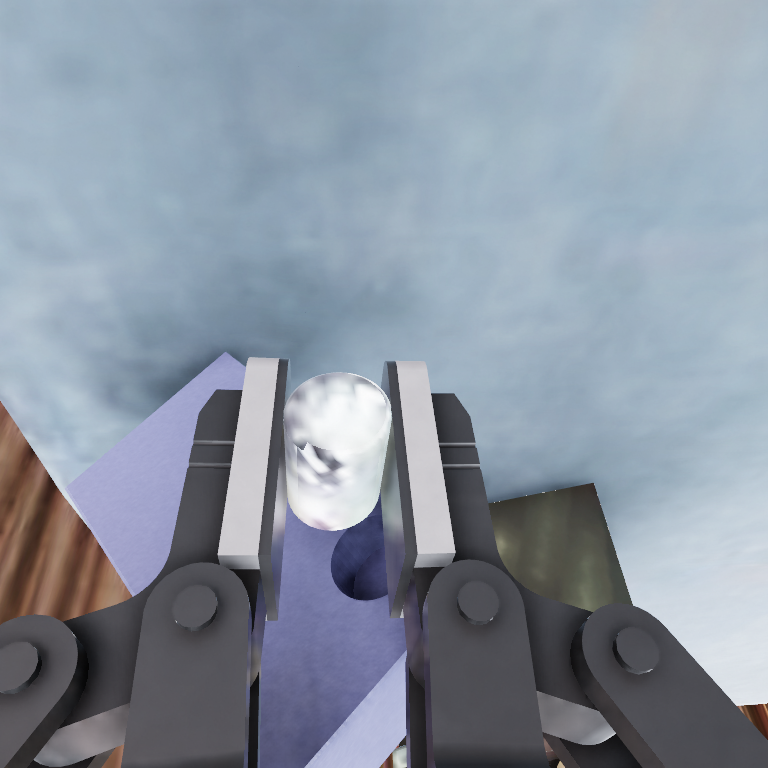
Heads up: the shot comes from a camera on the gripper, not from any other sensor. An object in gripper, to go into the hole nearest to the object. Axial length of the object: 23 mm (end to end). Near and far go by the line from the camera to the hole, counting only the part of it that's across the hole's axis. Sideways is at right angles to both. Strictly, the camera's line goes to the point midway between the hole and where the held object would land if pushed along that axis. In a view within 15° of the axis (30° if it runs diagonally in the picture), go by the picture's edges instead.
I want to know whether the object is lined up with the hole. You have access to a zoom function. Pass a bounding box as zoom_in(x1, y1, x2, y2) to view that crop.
zoom_in(170, 360, 510, 700)
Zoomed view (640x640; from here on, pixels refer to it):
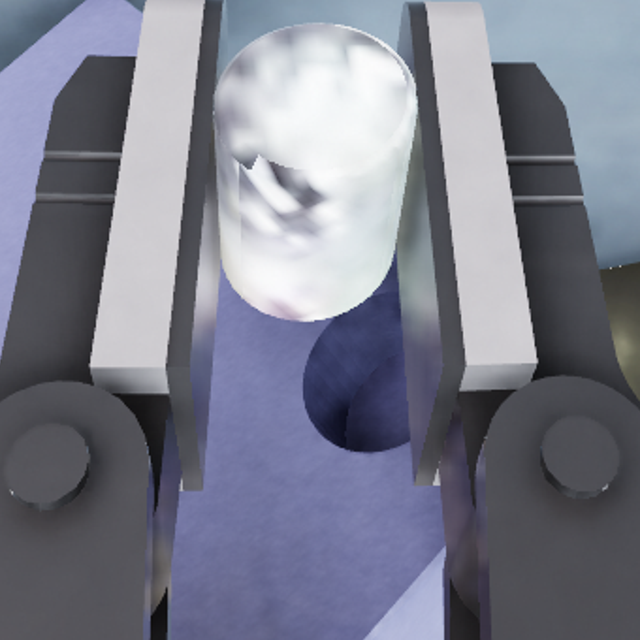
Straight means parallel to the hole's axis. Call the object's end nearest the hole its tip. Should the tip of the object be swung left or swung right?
It should be swung right.
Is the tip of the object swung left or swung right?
It's swung left.
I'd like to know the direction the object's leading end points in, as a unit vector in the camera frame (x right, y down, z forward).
[-0.10, 0.65, 0.75]
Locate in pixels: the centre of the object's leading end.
(308, 243)
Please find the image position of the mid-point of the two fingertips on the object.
(313, 120)
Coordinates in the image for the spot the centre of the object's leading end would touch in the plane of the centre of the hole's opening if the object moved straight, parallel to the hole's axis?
(381, 344)
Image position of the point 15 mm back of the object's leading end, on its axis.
(314, 153)
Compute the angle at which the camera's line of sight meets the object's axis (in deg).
31 degrees
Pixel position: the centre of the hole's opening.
(382, 368)
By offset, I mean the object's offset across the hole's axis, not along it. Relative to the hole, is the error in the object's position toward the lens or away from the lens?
Away from the lens
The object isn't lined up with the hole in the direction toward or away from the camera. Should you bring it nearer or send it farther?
Nearer
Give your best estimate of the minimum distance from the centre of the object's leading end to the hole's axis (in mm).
2.9 mm
